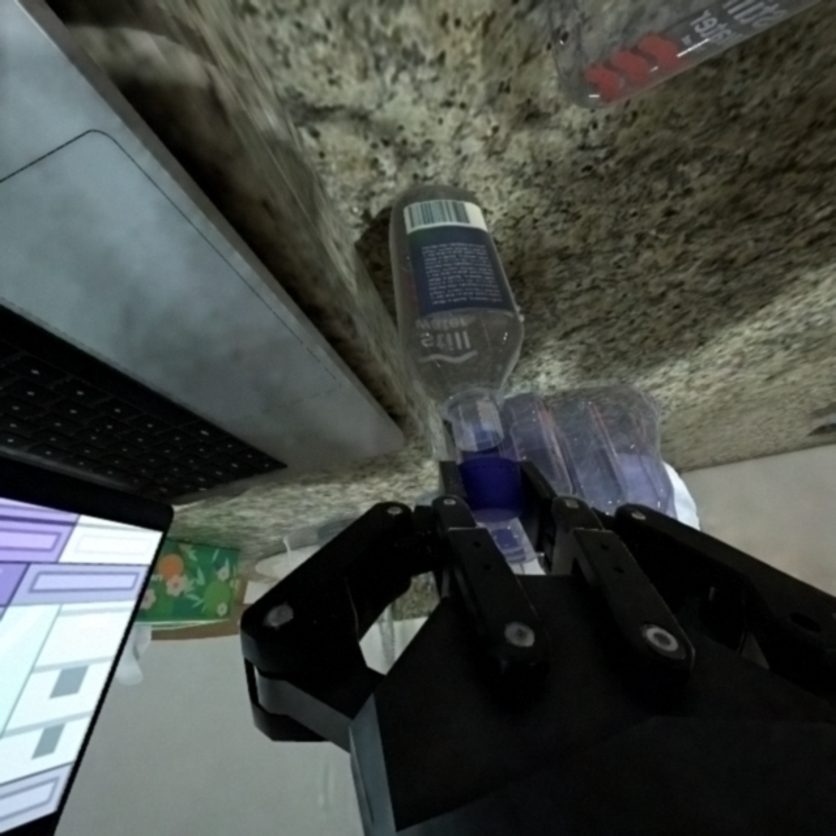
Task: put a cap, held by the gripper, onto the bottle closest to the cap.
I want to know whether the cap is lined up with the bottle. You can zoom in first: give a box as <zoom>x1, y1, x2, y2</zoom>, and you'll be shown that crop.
<zoom>410, 410, 570, 570</zoom>
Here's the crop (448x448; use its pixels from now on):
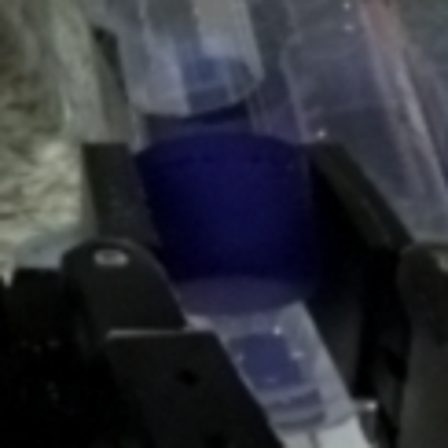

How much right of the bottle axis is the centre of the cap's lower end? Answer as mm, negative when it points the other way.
-0.1

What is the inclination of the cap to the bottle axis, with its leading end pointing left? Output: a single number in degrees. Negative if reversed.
-6

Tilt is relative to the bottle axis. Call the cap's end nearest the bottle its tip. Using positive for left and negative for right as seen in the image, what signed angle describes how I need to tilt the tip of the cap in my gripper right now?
6°

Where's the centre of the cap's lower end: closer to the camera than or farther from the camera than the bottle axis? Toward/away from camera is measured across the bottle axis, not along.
closer

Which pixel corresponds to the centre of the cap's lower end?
[213, 168]

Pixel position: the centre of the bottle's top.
[195, 86]

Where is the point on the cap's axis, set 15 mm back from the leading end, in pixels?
[222, 261]

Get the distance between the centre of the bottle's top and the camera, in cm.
17.9 cm

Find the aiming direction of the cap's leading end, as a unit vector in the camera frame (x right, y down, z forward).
[0.00, -0.86, 0.50]

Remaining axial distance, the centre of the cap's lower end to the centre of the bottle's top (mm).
17.0 mm

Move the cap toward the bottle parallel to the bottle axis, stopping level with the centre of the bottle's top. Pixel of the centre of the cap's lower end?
[192, 74]

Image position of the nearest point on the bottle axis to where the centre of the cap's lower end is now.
[216, 178]
